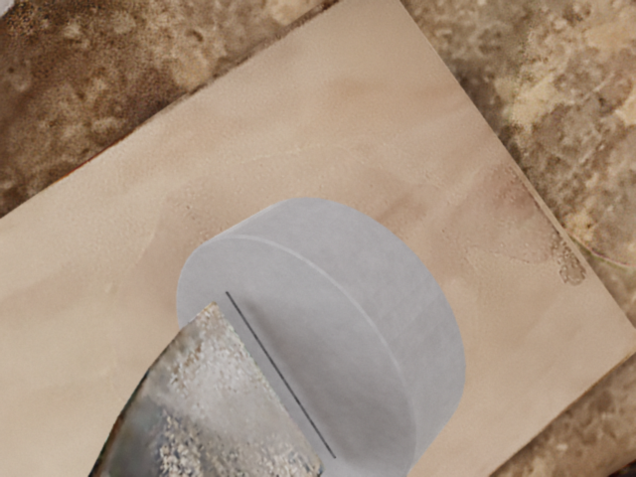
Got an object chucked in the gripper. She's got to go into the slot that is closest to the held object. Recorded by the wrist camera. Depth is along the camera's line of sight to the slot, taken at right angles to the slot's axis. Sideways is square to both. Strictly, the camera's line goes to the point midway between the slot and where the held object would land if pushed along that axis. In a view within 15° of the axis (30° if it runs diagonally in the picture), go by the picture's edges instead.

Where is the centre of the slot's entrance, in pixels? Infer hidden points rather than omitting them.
(280,375)

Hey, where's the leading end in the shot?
(270,385)

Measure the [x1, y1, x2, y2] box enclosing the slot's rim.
[225, 291, 335, 458]

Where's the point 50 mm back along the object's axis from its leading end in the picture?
(197,460)

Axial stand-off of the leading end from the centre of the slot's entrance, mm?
9 mm

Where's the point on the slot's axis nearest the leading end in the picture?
(267,386)

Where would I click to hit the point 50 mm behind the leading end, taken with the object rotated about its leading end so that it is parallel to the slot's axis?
(175,465)

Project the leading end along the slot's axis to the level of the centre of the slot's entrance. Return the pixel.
(283,373)

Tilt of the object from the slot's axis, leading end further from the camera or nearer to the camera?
Further

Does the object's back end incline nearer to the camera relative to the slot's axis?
Yes

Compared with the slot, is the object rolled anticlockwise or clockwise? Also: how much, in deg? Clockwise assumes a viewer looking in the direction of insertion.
0°

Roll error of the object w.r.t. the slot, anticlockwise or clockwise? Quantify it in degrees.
0°
